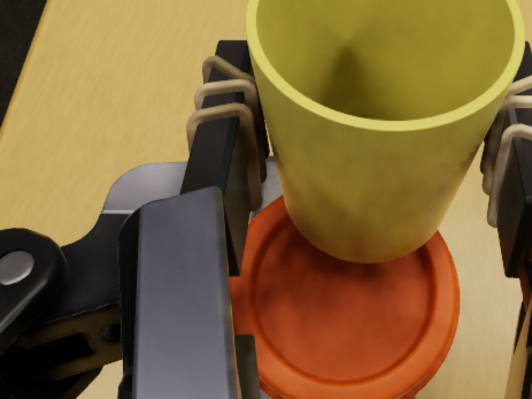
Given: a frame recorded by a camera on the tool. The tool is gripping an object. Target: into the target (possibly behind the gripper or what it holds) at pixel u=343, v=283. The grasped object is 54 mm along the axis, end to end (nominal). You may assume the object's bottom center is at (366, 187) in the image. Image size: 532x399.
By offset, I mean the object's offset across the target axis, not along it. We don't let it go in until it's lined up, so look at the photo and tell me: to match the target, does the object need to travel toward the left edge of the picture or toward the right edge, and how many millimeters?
Toward the left edge, 2 mm
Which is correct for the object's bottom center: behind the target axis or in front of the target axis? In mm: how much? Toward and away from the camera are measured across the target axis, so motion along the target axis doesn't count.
19 mm behind
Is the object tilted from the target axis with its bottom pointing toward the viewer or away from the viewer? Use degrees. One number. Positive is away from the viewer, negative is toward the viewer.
-7
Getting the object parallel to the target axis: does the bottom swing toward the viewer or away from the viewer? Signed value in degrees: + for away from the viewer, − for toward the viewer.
7
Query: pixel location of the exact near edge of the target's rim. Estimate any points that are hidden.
(329, 382)
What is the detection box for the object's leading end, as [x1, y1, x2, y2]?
[283, 120, 448, 265]
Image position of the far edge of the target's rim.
(356, 197)
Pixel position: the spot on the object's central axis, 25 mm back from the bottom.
(373, 120)
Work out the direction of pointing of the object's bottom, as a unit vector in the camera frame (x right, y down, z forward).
[-0.06, 0.64, 0.76]
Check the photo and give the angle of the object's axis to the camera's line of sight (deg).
31
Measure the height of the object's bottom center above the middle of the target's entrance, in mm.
8
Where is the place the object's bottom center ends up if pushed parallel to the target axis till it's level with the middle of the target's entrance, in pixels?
(363, 200)
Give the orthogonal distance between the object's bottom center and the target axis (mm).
19
